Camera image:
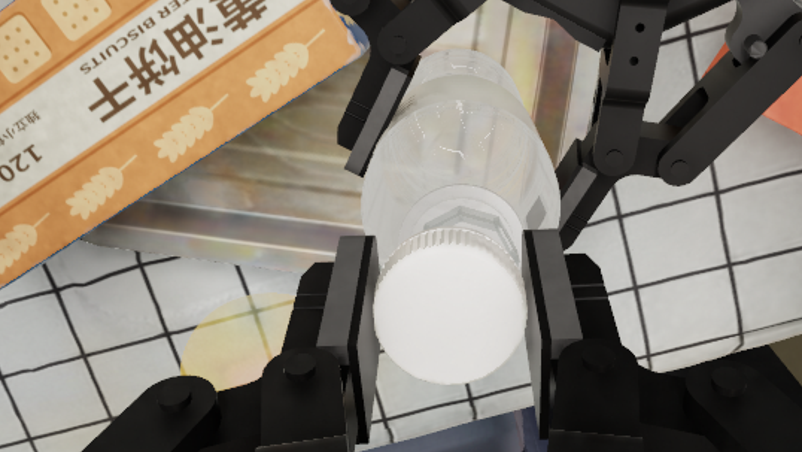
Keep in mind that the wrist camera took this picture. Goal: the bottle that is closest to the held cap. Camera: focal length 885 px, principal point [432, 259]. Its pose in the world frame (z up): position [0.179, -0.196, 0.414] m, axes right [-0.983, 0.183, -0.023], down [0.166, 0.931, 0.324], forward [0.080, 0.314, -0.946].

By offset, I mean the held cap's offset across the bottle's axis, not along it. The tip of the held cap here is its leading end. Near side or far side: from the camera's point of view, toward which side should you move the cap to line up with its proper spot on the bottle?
Far side
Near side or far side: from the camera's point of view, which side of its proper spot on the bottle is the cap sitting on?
Near side
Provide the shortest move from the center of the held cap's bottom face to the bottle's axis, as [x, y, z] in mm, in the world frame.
[-3.0, 3.2, 0.0]
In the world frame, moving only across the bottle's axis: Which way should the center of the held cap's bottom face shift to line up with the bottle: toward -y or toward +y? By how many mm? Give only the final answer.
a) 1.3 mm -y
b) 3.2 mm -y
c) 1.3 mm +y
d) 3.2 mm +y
d
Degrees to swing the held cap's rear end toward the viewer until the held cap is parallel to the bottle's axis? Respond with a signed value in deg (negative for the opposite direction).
1
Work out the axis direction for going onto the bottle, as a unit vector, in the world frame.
[0.00, 0.00, -1.00]
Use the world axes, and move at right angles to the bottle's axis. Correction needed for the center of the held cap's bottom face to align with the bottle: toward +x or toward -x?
-x
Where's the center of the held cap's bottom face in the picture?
[450, 294]
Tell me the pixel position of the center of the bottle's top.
[466, 266]
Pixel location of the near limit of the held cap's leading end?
[448, 224]
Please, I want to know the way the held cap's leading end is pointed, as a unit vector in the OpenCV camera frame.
[0.03, -0.34, 0.94]
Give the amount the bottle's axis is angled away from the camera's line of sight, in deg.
19°
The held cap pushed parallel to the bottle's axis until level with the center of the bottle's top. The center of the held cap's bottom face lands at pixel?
[450, 255]
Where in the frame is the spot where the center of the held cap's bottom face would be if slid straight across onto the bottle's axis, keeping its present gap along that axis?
[467, 306]
